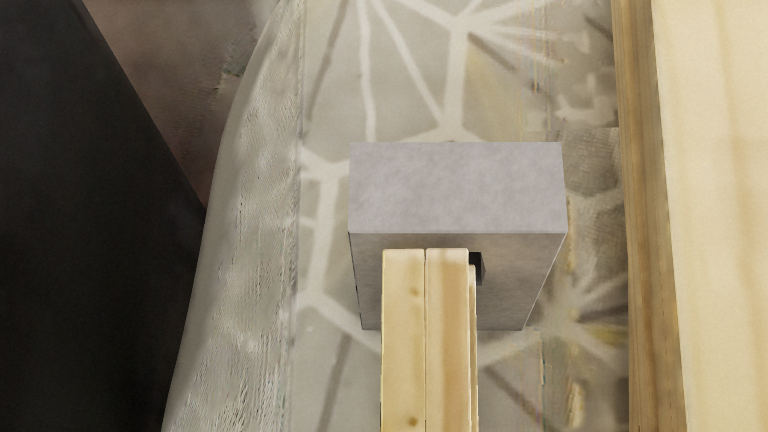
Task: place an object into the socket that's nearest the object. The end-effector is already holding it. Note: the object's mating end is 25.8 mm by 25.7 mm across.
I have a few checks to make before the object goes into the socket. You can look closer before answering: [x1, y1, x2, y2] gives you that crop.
[280, 142, 570, 432]
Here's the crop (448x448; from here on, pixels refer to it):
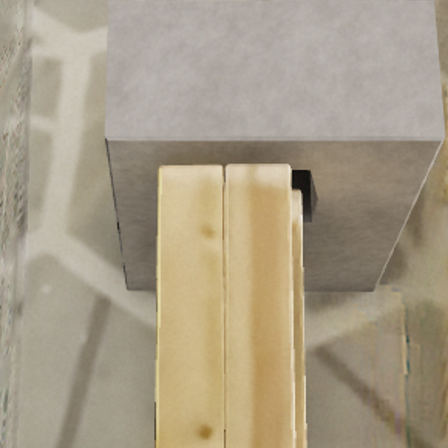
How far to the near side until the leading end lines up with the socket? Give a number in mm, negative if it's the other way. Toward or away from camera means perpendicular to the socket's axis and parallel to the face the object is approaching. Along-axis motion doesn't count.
-13
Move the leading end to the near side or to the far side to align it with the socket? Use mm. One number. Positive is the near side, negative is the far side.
-13
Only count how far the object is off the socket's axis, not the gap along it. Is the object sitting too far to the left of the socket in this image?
Yes
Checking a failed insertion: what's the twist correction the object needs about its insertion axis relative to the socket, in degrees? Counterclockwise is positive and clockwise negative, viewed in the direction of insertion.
-3°
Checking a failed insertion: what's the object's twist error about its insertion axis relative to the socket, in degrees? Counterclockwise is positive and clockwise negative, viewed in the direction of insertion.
3°
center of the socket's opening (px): [243, 197]
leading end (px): [231, 187]
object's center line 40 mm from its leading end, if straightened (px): [235, 403]
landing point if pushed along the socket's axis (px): [231, 173]
